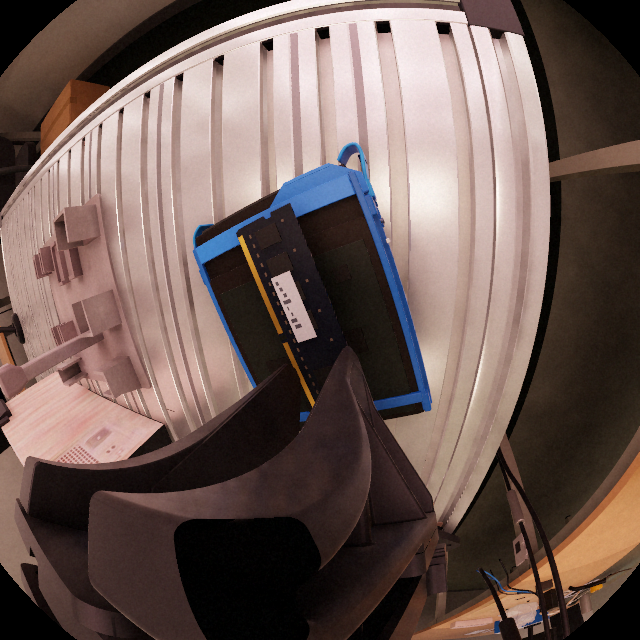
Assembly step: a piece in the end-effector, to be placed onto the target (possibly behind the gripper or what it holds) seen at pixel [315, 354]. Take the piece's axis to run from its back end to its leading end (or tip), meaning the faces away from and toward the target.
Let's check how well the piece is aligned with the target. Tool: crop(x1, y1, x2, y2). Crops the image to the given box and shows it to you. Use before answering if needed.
crop(130, 140, 520, 530)
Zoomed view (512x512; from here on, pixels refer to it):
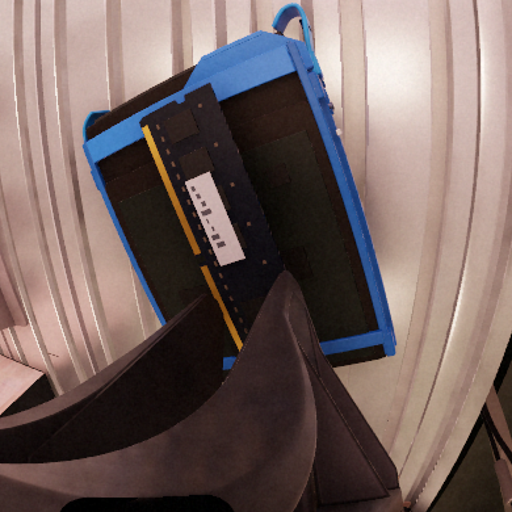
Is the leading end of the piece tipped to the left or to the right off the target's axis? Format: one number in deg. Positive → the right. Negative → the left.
-2
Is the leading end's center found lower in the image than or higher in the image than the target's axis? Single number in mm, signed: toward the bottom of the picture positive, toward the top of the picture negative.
-14.2
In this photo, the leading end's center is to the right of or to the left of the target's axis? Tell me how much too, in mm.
6.3 mm right
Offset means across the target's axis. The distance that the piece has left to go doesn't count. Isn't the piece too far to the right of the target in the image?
Yes
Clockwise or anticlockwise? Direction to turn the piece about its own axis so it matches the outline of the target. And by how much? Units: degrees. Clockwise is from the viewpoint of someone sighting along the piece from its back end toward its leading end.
2° clockwise
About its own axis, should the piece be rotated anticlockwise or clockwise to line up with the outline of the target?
clockwise
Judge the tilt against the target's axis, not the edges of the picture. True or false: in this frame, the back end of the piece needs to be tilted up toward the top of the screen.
False
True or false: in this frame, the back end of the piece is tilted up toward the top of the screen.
True
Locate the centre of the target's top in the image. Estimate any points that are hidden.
[243, 281]
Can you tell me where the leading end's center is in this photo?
[245, 272]
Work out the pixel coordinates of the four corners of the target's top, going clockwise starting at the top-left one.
[107, 206], [320, 123], [387, 353], [193, 381]
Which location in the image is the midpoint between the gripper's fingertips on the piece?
[246, 290]
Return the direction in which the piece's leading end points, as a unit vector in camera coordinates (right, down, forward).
[0.23, -0.28, 0.93]
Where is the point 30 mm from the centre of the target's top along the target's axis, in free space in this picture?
[221, 317]
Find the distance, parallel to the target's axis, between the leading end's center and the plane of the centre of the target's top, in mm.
19.2 mm
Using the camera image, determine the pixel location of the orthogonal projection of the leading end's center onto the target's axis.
[230, 303]
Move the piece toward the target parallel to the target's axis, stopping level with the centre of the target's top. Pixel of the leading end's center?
[258, 252]
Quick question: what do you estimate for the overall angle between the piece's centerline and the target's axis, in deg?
4
